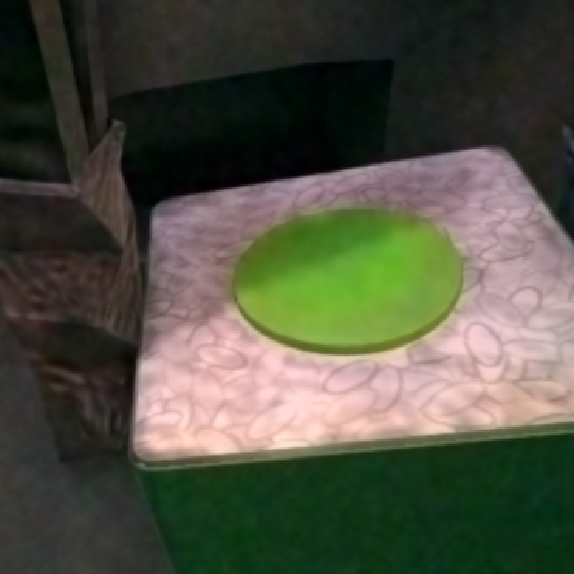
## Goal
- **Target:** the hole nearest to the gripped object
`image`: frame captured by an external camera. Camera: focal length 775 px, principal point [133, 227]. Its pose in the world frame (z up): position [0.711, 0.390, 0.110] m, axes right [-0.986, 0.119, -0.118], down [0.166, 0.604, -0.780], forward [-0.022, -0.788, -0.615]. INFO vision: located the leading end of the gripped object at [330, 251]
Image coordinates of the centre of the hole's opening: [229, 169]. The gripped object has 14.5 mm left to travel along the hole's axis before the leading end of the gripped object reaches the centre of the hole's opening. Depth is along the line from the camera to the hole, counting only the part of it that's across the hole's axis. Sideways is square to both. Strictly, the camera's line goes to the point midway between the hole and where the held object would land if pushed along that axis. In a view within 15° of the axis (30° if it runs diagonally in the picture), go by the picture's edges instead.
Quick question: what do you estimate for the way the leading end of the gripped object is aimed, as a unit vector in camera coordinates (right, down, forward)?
[0.07, -0.56, 0.83]

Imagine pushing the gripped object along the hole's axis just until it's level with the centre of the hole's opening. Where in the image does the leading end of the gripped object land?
[294, 181]

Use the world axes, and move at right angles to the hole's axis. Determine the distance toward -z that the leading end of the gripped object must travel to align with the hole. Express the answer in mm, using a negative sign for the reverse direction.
-3.5

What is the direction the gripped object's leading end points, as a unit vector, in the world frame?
[-0.18, -0.98, -0.08]

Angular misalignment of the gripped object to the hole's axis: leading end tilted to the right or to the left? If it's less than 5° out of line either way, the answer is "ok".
Right

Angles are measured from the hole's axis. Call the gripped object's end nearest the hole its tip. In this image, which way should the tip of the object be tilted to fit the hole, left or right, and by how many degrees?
Left, 8 degrees

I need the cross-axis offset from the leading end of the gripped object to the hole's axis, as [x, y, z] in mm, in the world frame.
[8.5, 0.0, 3.5]

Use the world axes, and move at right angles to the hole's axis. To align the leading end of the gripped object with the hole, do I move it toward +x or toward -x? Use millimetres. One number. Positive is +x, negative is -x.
8.5

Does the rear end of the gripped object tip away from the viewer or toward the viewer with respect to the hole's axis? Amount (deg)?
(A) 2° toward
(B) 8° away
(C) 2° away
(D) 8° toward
D

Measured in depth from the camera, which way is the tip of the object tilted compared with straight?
Away from the camera

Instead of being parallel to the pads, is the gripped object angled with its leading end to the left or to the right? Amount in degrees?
Left, 1°

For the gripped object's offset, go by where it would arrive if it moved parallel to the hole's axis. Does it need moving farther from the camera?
No.

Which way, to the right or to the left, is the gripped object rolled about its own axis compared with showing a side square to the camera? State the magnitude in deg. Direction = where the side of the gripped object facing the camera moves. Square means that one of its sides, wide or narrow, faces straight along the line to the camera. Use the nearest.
Right, 6°

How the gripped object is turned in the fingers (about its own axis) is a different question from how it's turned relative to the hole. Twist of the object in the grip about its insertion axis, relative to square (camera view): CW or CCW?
CCW

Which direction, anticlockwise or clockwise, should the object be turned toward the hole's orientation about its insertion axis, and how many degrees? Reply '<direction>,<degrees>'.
clockwise,6
